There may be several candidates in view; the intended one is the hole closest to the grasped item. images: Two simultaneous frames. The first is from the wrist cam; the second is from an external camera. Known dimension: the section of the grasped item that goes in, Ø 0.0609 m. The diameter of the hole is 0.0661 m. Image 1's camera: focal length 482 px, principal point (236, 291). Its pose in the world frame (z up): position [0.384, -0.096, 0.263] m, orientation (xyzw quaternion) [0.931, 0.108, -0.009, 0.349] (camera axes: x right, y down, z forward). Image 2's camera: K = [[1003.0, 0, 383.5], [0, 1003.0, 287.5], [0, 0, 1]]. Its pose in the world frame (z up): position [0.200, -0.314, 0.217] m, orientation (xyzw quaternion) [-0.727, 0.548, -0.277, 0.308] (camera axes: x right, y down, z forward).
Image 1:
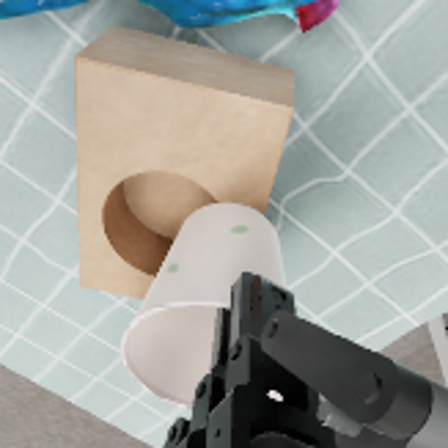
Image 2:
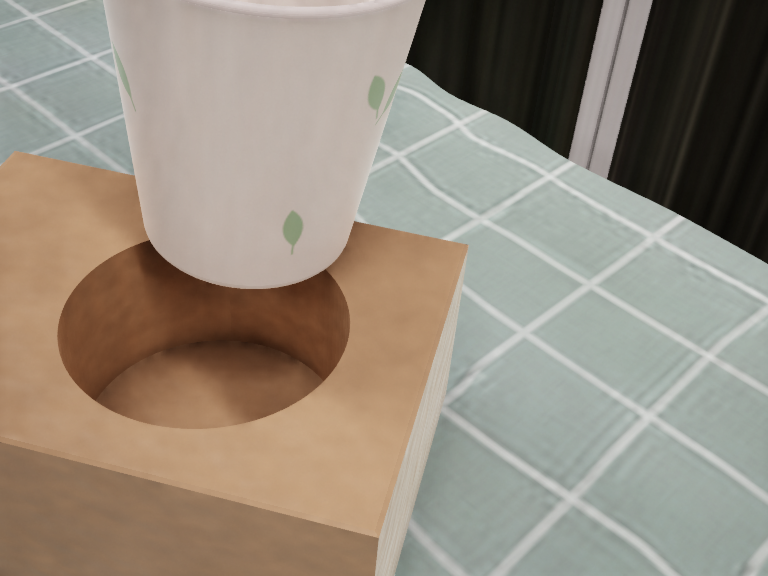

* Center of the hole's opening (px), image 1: (165, 230)
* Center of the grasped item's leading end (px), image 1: (229, 242)
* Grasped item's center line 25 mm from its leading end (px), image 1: (224, 275)
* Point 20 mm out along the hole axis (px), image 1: (157, 252)
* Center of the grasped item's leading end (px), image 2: (247, 226)
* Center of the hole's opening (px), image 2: (206, 319)
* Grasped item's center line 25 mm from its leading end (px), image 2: (253, 143)
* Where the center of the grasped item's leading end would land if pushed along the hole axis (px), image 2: (247, 231)
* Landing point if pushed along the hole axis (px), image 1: (229, 240)

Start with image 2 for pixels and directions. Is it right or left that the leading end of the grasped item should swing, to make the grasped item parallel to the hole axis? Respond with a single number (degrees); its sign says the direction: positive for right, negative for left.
4

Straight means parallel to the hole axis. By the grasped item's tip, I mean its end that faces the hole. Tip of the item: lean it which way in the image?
Right

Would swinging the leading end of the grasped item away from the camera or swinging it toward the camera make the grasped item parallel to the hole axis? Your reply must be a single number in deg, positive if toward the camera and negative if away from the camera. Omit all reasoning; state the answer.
1

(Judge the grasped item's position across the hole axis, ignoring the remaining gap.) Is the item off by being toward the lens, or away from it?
Away from the lens, 31.9 mm.

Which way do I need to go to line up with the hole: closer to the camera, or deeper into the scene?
Closer to the camera.
